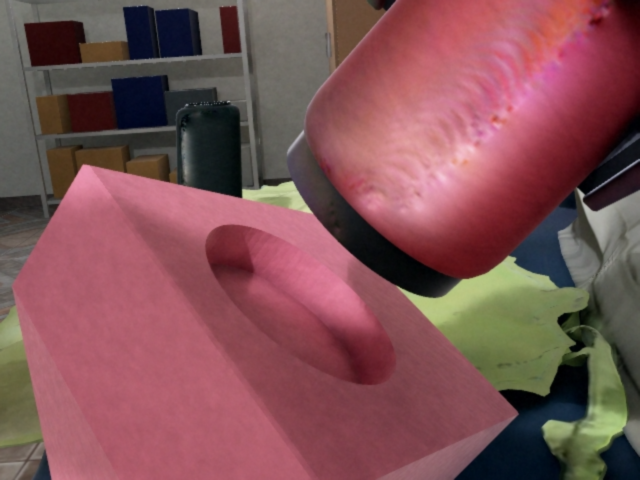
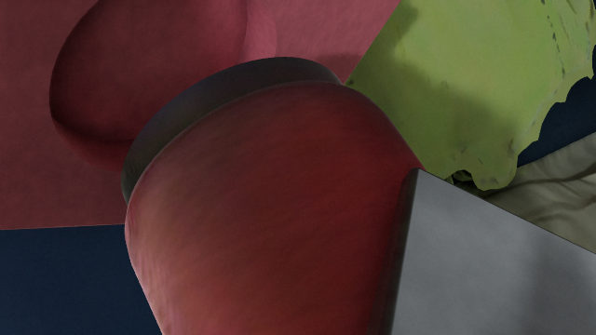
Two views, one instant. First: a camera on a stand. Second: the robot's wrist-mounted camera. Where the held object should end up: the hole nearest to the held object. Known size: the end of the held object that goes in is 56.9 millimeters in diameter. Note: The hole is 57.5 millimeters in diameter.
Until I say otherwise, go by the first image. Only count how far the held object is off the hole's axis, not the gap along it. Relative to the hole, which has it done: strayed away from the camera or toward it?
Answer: away

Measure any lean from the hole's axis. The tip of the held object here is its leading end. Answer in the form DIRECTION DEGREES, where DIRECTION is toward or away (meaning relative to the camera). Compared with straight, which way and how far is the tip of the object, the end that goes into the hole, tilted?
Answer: away 8

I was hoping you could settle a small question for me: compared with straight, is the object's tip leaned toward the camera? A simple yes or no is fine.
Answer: No

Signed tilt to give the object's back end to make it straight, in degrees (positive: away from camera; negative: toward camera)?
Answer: +8°

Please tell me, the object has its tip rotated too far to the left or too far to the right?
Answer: Too far to the left.

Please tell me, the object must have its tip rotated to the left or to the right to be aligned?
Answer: To the right.
